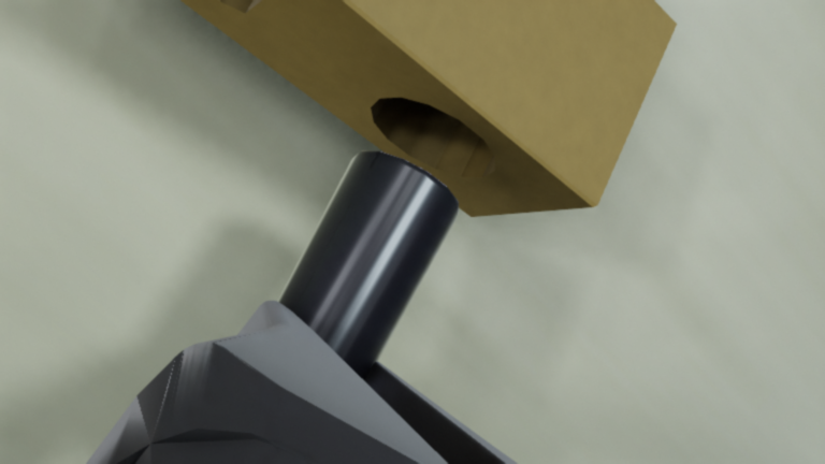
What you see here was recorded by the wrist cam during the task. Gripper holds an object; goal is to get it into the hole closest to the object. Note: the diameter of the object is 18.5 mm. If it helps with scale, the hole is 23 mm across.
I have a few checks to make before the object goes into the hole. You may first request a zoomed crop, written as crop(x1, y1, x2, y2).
crop(200, 0, 590, 390)
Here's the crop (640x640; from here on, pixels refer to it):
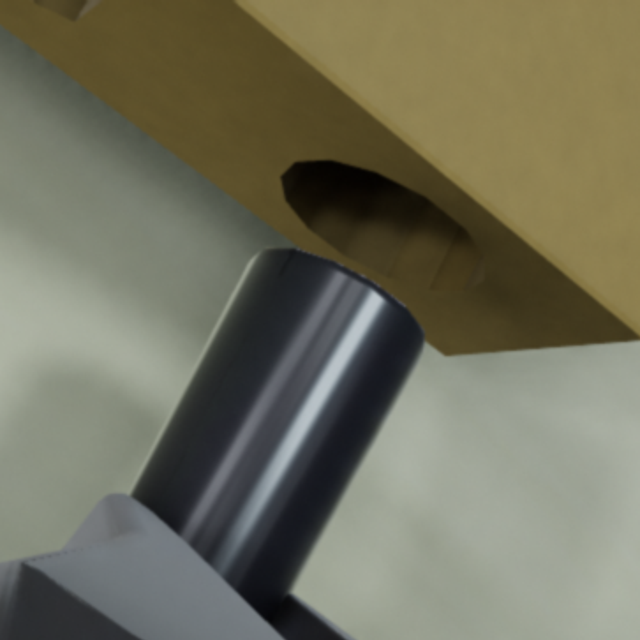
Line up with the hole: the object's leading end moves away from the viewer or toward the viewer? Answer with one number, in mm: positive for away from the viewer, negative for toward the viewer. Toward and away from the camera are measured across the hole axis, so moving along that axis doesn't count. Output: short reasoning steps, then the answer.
Leading end at (340, 300), hole at (382, 229)
Gap along the axis ≈ 10.9 mm
Pushed straight in, it lands at (389, 206)
Its miss has a component of 23.9 px toward the viewer
Scale that way ≈ 4.11 px/mm
Offset = 23.9 / 4.11 = 5.8 mm
So: 5.8
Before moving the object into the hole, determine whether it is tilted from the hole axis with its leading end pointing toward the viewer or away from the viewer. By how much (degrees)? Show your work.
If it were straight, the object would be seen about 70° from end-on
It's seen about 71° from end-on
Its rear end leans 71 - 70 = 1° away from the viewer, so its leading end points toward the viewer
So: toward, 1°
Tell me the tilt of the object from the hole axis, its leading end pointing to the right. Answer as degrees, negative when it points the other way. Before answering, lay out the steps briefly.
Leading end at (340, 300)
20 mm back along its center line: (241, 485)
If it were straight, that would be at (243, 486)
The difference has a component of 2.8 px to the left
At about 11.13 px/mm, that's 2.8 / 11.13 = 0.3 mm
Its rear end leans asin(0.3 / 20) = 1° that way, so its leading end points to the right
So: 1
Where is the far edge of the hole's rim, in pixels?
(362, 266)
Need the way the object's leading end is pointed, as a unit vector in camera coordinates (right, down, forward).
[0.45, -0.85, 0.28]
